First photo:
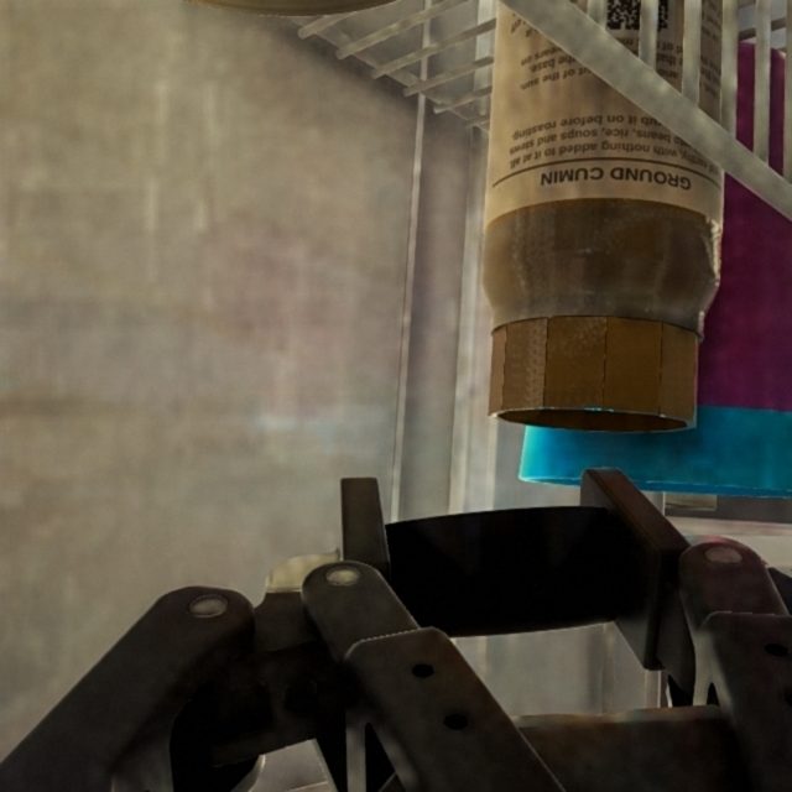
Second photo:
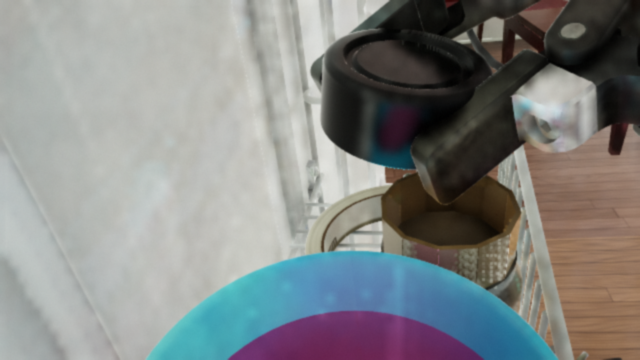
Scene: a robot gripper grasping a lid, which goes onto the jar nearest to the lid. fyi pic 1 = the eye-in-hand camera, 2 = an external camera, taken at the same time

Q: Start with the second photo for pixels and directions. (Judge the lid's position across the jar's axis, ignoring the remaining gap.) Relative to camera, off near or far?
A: Far

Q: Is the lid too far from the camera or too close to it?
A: Too far from the camera, by 12 mm.

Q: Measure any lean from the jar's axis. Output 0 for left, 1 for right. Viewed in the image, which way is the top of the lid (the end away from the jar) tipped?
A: 1

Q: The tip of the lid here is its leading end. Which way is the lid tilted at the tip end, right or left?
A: Left

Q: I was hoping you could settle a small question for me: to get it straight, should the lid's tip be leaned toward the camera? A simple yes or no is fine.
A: Yes

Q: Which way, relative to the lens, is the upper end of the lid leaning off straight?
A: Toward the lens

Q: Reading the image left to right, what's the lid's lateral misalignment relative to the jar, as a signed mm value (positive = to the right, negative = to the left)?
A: -14 mm

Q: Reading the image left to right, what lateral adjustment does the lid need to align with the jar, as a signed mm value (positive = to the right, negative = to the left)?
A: +14 mm
